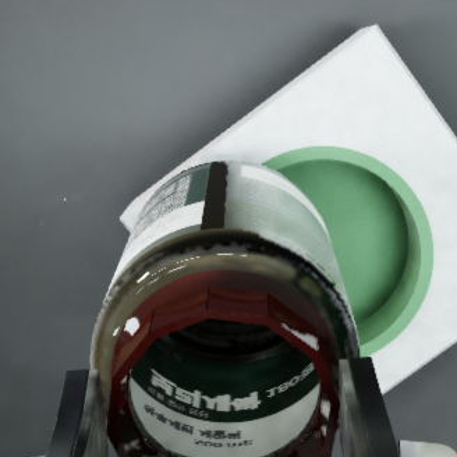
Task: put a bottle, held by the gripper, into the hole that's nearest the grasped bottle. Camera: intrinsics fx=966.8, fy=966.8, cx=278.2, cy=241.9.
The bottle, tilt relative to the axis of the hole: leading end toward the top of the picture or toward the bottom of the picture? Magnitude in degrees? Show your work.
Leading end at (230, 255)
50 mm back along its center line: (228, 310)
If it were straight, that would be at (228, 291)
The difference has a component of 19.4 px toward the bottom of the picture
At about 3.62 px/mm, that's 19.4 / 3.62 = 5.4 mm
Its back end leans asin(5.4 / 50) = 6° that way, so its leading end points toward the top of the picture
Final answer: Up, 6 degrees

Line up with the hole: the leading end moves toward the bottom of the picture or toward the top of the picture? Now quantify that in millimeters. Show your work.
Leading end at (230, 255), hole at (321, 258)
Gap along the axis ≈ 5.5 mm
Pushed straight in, it lands at (230, 251)
Its miss has a component of 7.7 px toward the top of the picture
Scale that way ≈ 3.02 px/mm
Offset = 7.7 / 3.02 = 2.5 mm
Final answer: Down, 2.5 mm

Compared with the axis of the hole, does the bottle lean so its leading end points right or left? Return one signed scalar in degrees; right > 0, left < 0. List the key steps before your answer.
Leading end at (230, 255)
50 mm back along its center line: (228, 310)
If it were straight, that would be at (228, 291)
The difference has a component of 0.8 px left
At about 3.73 px/mm, that's 0.8 / 3.73 = 0.2 mm
Its back end leans asin(0.2 / 50) = 0° that way
Final answer: 0
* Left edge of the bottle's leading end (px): (135, 255)
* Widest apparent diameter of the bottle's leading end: 189 px
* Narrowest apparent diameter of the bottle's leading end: 179 px
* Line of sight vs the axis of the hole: 12 degrees
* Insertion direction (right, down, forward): [-0.04, -0.18, 0.98]
